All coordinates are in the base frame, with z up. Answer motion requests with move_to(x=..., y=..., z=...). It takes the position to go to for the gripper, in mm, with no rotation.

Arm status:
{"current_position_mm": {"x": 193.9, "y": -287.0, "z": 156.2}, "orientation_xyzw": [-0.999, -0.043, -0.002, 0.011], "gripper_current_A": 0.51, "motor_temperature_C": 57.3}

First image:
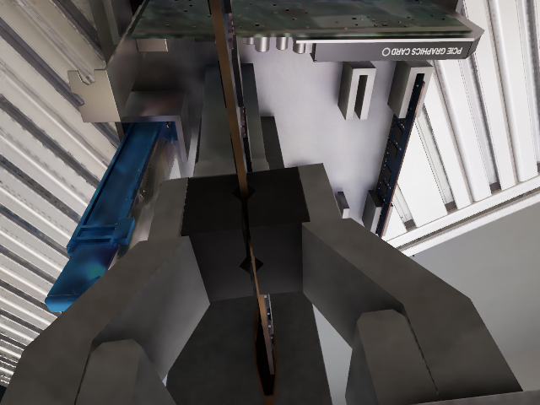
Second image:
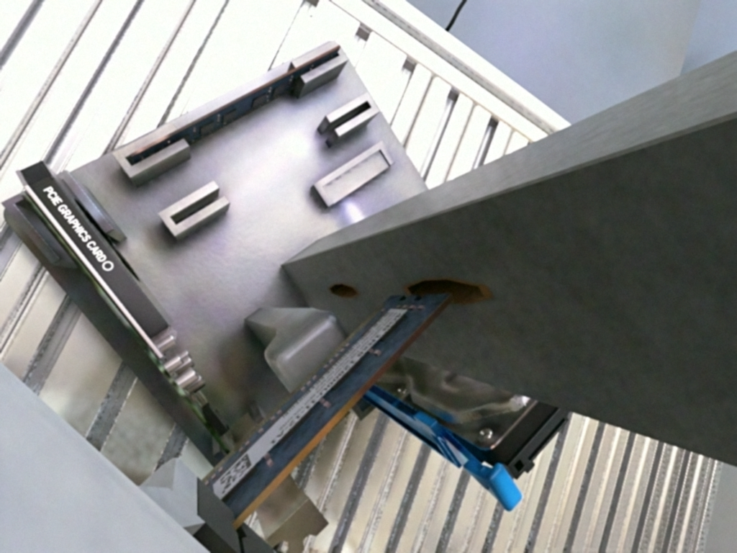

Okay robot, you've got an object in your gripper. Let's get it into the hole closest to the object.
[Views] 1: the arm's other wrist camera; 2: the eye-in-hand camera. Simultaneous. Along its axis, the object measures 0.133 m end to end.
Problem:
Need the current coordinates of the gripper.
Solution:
{"x": 193.9, "y": -287.0, "z": 156.2}
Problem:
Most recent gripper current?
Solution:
0.51 A
